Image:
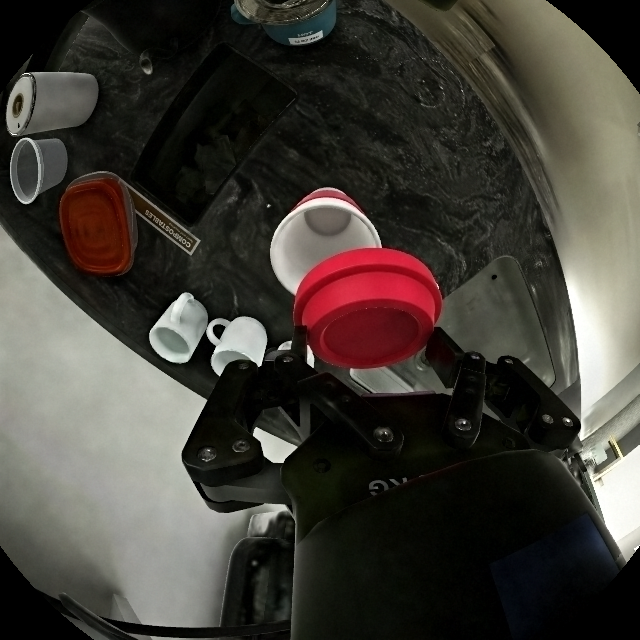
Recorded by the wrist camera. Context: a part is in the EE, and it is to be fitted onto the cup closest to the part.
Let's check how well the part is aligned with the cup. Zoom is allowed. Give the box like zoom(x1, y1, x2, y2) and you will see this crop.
zoom(160, 110, 480, 430)
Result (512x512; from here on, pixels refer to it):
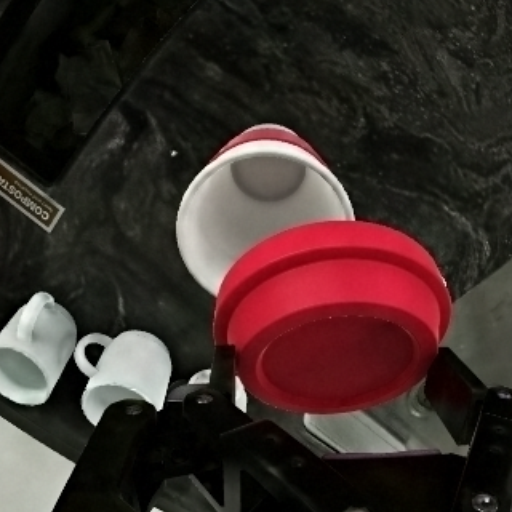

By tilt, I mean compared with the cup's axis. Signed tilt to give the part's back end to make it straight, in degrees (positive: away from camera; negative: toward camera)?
-17°

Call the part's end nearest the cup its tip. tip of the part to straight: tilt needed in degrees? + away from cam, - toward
+17°
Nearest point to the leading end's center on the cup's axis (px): (263, 283)
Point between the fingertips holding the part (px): (332, 357)
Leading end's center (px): (330, 309)
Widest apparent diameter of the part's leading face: 225 px
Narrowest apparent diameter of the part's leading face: 149 px

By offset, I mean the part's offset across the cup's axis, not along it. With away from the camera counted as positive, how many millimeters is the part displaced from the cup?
15 mm
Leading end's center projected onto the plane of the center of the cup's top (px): (320, 259)
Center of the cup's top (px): (265, 237)
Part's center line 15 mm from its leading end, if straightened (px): (335, 330)
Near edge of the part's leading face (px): (329, 219)
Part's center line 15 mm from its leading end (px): (335, 338)
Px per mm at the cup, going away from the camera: 1.9
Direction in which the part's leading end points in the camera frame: [0.00, -0.80, 0.60]
